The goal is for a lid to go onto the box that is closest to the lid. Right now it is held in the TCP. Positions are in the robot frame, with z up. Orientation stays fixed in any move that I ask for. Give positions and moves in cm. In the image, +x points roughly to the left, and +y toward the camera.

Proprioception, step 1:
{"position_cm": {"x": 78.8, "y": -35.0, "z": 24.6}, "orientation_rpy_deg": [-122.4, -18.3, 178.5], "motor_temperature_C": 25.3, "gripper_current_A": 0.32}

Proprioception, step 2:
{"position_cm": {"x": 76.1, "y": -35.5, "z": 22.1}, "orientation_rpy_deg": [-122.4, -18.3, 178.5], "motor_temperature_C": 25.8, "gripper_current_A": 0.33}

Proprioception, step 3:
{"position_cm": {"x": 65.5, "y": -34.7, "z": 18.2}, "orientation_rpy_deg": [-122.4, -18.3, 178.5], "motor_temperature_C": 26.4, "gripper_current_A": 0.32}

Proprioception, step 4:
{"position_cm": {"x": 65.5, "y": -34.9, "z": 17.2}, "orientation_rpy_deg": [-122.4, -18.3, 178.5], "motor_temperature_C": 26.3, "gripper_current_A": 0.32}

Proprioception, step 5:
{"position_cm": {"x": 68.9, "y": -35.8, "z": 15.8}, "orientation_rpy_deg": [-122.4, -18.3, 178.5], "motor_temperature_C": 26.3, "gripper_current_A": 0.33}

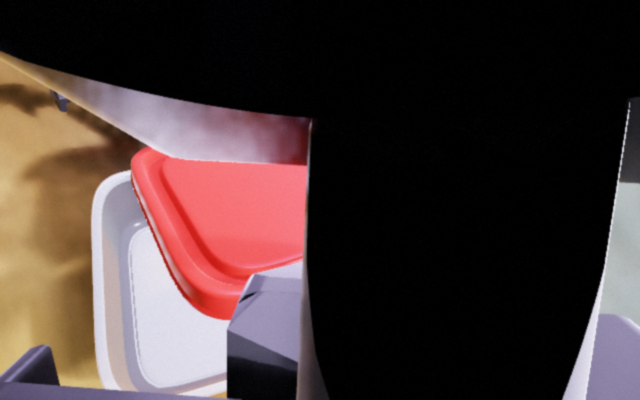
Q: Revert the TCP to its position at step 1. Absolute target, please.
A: {"x": 78.8, "y": -35.0, "z": 24.6}
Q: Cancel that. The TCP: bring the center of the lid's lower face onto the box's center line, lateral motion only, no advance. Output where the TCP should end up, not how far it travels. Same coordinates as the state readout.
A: {"x": 71.3, "y": -34.0, "z": 15.8}
